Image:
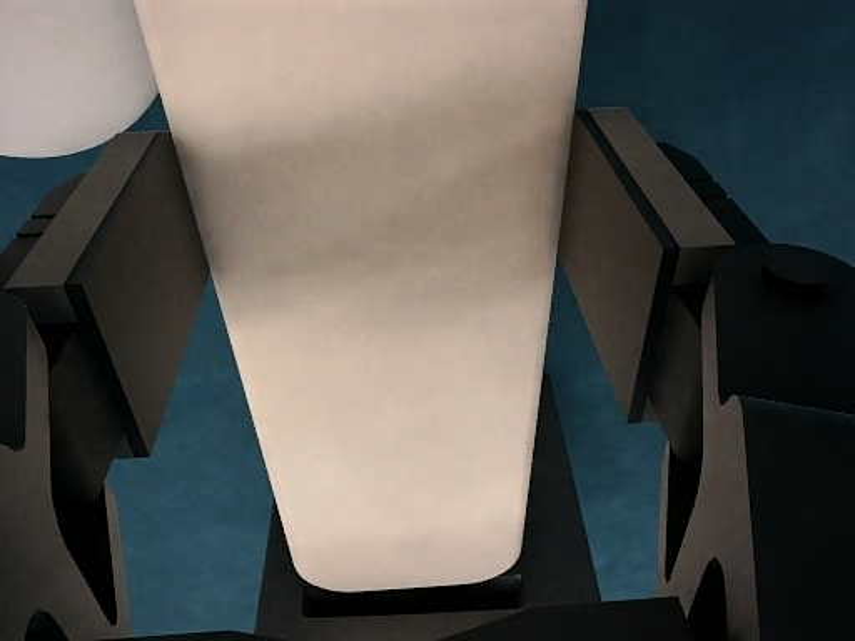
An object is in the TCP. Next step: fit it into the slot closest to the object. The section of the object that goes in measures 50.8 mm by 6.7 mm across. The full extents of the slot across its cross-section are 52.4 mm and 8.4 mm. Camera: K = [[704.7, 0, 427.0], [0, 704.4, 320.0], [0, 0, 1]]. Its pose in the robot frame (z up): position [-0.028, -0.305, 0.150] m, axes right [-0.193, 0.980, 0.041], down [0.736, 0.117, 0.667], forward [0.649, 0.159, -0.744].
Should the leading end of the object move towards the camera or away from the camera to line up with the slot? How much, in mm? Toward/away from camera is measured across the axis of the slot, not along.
3.2 mm towards
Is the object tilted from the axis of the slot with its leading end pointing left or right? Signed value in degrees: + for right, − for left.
0
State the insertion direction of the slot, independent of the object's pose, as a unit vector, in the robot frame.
[0.97, 0.22, 0.00]
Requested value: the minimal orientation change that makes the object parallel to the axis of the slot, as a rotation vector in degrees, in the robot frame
[0, 1, 0]
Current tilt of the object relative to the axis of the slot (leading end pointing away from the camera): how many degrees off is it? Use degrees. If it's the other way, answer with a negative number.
-1
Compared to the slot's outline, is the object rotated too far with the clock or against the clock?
against
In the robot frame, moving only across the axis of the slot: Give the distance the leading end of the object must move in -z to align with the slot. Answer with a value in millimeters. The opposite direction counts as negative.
-3.1
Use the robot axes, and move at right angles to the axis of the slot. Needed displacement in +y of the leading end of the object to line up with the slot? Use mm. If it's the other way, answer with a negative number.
0.6
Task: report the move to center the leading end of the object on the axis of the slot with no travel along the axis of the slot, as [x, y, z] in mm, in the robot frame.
[-0.1, 0.6, 3.1]
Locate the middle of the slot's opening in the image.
x=413, y=597
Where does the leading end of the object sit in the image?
x=410, y=577
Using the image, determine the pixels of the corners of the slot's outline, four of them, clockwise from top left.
x=303, y=585, x=522, y=574, x=527, y=608, x=300, y=620
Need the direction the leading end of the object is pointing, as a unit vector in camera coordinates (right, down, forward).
[0.02, 0.75, 0.66]
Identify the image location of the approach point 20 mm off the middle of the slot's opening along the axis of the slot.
x=409, y=552
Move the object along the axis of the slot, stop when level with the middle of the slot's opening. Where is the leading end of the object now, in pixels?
x=410, y=584
